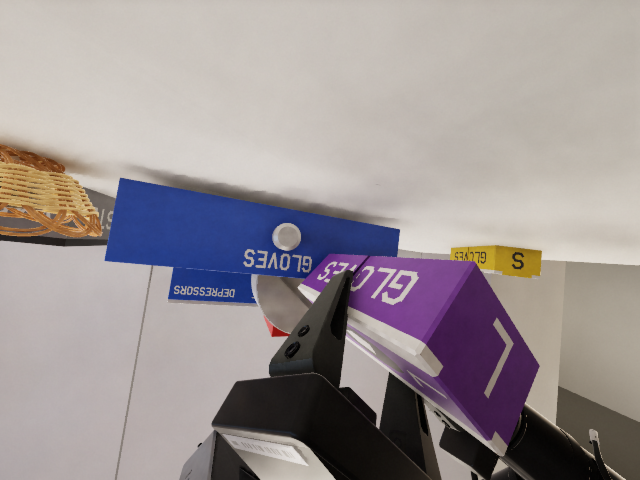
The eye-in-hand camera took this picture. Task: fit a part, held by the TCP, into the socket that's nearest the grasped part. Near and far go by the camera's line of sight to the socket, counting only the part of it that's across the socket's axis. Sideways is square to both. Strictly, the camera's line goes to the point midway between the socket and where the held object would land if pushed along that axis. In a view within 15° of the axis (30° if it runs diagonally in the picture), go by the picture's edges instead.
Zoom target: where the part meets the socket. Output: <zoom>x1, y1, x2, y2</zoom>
<zoom>200, 120, 560, 480</zoom>
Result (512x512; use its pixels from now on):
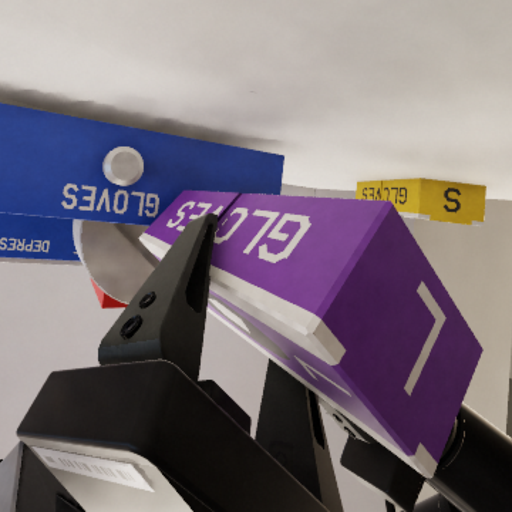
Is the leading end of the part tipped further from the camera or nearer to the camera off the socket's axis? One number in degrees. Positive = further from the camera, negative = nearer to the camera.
3
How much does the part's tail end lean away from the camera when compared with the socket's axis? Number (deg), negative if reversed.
-3
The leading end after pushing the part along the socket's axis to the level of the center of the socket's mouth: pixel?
(157, 231)
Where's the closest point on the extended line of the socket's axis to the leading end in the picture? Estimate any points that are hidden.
(192, 248)
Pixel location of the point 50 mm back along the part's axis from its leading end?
(240, 268)
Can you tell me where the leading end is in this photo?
(194, 248)
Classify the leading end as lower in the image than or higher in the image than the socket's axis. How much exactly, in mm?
lower, 0.1 mm
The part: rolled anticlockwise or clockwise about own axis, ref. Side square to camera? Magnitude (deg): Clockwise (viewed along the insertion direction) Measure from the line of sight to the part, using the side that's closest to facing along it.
clockwise, 22°
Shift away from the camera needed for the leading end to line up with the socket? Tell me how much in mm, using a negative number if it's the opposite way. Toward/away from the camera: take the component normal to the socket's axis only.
-1.1
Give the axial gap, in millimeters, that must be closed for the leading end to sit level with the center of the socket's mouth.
Can't tell exactly from this far: probably 46 to 73 mm. A closer look would help.
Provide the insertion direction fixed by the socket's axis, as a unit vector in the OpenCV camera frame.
[-0.43, 0.00, 0.90]
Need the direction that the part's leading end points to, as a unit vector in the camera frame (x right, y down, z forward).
[-0.40, 0.04, 0.92]
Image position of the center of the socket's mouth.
(156, 230)
